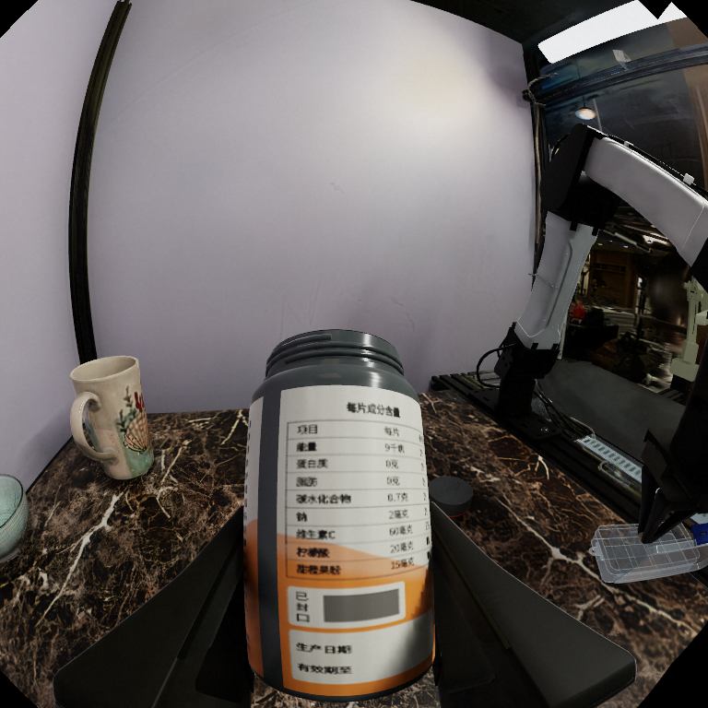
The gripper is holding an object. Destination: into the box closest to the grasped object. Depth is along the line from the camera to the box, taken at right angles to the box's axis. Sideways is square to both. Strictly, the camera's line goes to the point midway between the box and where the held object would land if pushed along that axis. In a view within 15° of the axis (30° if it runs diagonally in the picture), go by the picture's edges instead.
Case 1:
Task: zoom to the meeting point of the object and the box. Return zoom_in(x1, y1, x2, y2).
zoom_in(570, 470, 670, 570)
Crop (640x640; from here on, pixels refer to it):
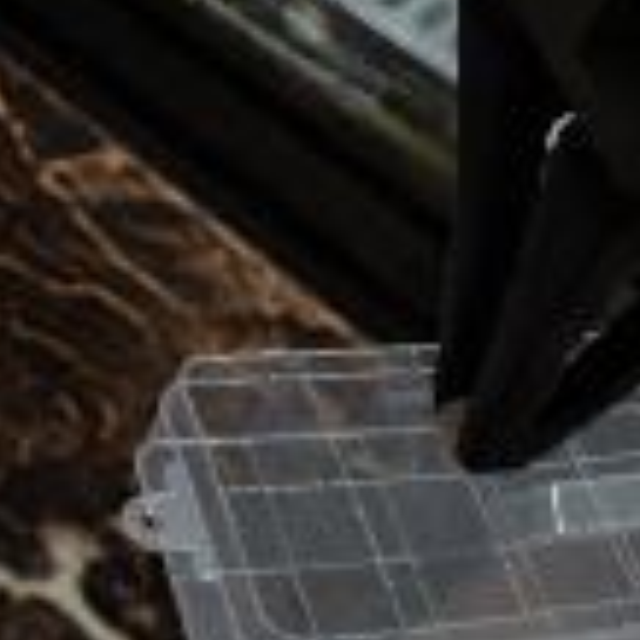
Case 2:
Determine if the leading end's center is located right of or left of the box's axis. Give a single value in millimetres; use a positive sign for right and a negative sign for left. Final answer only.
-1.7
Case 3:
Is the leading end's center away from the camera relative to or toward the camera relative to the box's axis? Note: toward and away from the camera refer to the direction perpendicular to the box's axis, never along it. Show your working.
Leading end at [460, 436], box at [491, 404]
Gap along the axis ≈ 0.7 mm
Pushed straight in, it lands at [458, 440]
Its miss has a component of 47.7 px toward the camera
Scale that way ≈ 3.61 px/mm
Offset = 47.7 / 3.61 = 13.2 mm
Answer: Toward
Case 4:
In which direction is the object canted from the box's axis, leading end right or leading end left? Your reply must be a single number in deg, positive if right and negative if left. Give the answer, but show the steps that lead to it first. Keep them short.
Leading end at [460, 436]
10 mm back along its center line: [489, 392]
If it were straight, that would be at [488, 391]
The difference has a component of 0.8 px right
At about 5.4 px/mm, that's 0.8 / 5.4 = 0.1 mm
Its rear end leans asin(0.1 / 10) = 1° that way, so its leading end points left
Answer: -1
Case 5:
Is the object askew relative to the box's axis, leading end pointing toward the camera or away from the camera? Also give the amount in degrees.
Away, 1°
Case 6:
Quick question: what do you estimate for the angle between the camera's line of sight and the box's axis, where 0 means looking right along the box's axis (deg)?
56°
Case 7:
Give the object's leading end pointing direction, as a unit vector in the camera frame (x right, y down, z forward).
[-0.01, 0.95, 0.30]
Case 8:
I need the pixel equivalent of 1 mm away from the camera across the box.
3.5
